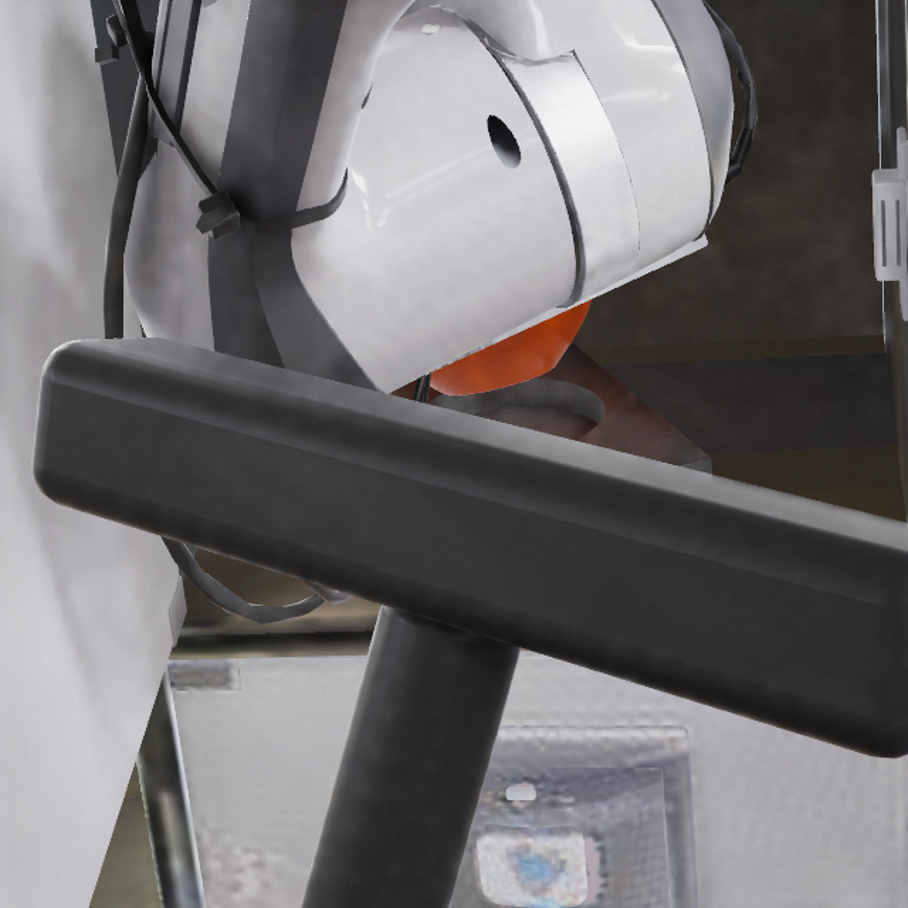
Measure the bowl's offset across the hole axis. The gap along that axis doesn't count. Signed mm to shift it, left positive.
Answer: -2 mm
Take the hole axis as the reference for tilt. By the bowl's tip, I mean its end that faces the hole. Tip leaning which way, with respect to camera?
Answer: Toward the camera.
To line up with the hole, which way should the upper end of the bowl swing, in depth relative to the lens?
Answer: Toward the lens
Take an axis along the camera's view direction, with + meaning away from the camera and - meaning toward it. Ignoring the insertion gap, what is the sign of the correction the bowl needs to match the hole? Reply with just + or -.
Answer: -
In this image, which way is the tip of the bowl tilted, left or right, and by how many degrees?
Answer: Right, 9 degrees
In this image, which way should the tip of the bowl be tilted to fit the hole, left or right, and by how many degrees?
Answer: Left, 9 degrees
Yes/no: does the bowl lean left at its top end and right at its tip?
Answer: yes
